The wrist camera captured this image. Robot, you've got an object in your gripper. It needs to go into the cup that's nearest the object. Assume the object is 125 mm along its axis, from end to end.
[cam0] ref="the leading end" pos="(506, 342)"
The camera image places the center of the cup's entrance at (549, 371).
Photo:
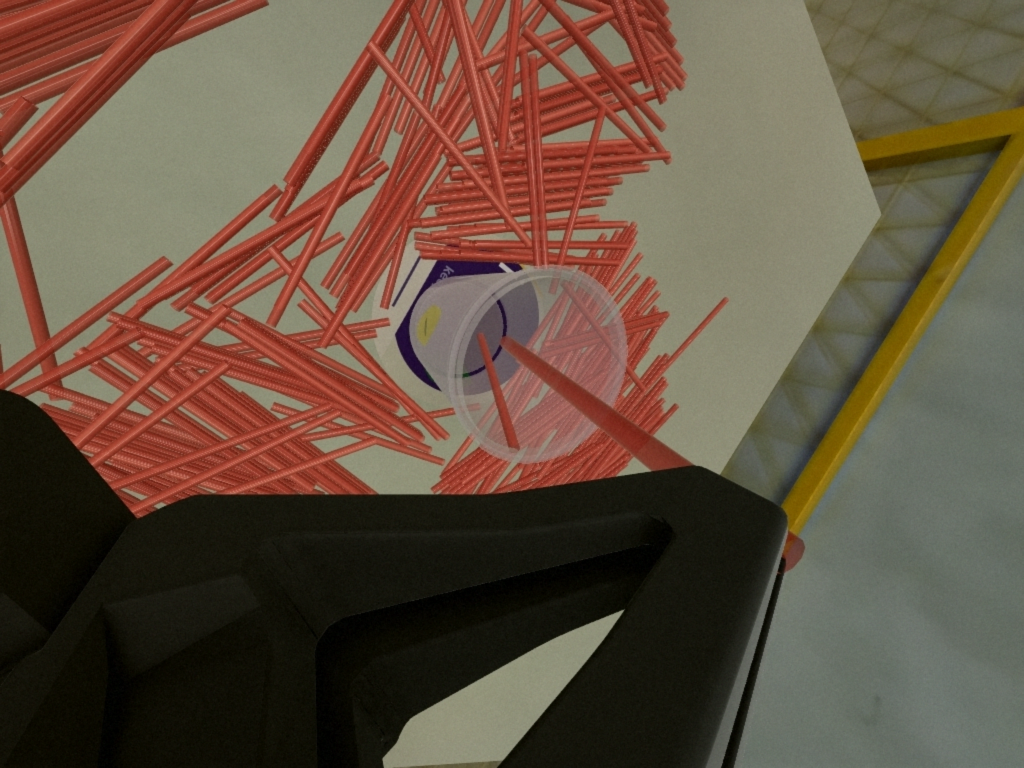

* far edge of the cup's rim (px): (610, 398)
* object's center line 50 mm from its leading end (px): (554, 378)
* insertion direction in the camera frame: [-0.43, -0.27, 0.86]
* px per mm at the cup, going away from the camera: 1.8
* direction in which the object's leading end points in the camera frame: [-0.30, -0.32, 0.90]
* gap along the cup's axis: 2.6 mm
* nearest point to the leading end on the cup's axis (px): (552, 372)
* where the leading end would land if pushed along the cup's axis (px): (503, 341)
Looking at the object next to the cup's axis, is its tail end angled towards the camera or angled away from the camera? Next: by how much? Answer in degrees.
towards, 6°
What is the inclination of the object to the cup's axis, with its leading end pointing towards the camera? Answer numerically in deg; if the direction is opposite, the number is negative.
-6
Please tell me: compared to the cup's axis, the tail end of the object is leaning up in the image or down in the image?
down
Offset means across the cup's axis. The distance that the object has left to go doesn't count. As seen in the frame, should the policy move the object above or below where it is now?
Below
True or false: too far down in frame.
False
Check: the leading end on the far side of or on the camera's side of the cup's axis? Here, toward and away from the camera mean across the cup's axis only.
camera's side
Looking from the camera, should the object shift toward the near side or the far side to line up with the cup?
Far side
